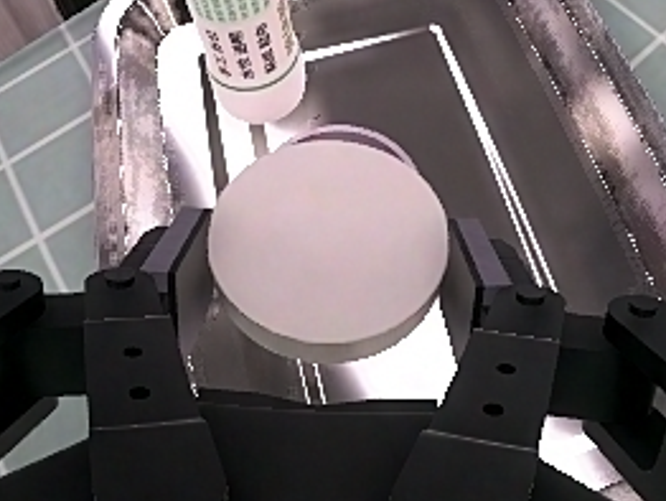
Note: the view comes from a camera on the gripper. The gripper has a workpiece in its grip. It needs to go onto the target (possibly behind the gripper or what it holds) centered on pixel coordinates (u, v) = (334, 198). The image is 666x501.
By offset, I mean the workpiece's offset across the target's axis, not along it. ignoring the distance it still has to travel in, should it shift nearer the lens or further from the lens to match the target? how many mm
further from the lens, 19.9 mm
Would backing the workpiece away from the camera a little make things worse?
No
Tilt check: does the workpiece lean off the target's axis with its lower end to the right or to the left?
Left
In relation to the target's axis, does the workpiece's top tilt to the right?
Yes
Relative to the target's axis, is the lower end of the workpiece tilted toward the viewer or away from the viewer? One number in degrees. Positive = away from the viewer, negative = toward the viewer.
-7
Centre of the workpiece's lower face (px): (328, 258)
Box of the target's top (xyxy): [247, 125, 423, 281]
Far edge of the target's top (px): (319, 126)
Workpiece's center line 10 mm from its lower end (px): (328, 235)
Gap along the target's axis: 9.4 mm
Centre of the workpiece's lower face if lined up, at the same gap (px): (331, 181)
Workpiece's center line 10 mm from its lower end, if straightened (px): (323, 240)
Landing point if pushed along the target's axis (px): (331, 273)
